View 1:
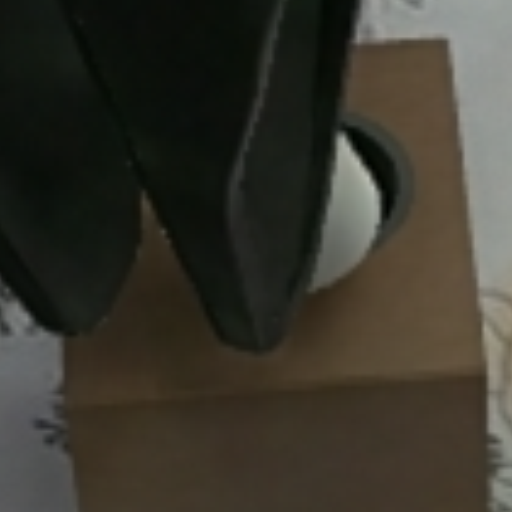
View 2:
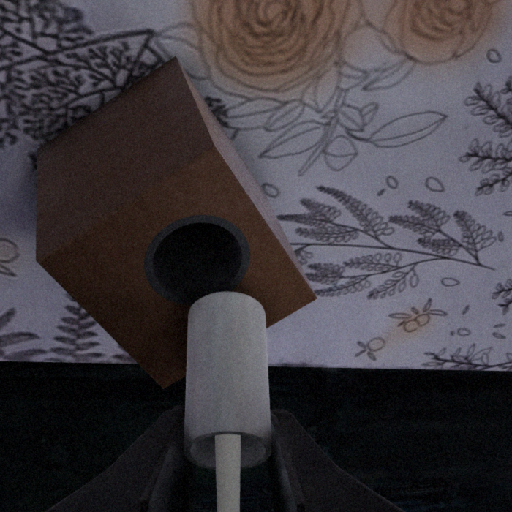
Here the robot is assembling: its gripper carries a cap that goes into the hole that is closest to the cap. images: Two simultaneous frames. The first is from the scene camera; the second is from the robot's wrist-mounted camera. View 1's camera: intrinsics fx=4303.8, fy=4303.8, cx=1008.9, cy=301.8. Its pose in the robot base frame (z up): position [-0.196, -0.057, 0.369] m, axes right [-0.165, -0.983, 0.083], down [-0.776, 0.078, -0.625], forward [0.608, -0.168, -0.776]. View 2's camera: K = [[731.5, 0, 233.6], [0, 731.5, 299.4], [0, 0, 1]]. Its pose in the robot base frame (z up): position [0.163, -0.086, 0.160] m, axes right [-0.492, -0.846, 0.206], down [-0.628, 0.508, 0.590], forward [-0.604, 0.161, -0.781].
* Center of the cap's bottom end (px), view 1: [305, 226]
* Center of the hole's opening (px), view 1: [307, 186]
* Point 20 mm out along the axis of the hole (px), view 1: [298, 50]
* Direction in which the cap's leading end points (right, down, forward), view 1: [0.19, 0.47, 0.86]
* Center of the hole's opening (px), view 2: [197, 261]
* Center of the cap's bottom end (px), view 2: [226, 312]
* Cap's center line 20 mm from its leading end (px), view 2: [227, 400]
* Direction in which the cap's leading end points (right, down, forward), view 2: [-0.01, -0.79, 0.62]
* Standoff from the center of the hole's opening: 6 mm
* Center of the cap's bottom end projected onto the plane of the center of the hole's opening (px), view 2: [221, 295]
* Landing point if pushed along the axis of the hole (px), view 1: [308, 265]
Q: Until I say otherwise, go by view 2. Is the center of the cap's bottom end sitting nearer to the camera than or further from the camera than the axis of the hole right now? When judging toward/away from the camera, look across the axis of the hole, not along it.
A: Further
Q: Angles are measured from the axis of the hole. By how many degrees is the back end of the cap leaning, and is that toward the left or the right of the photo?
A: 14°, toward the left.
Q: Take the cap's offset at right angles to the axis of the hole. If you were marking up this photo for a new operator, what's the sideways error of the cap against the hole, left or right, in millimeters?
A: Right, 2 mm
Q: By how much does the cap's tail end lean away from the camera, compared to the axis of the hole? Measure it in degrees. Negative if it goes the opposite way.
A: 12
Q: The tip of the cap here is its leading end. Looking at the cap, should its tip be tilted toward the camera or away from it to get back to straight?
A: away
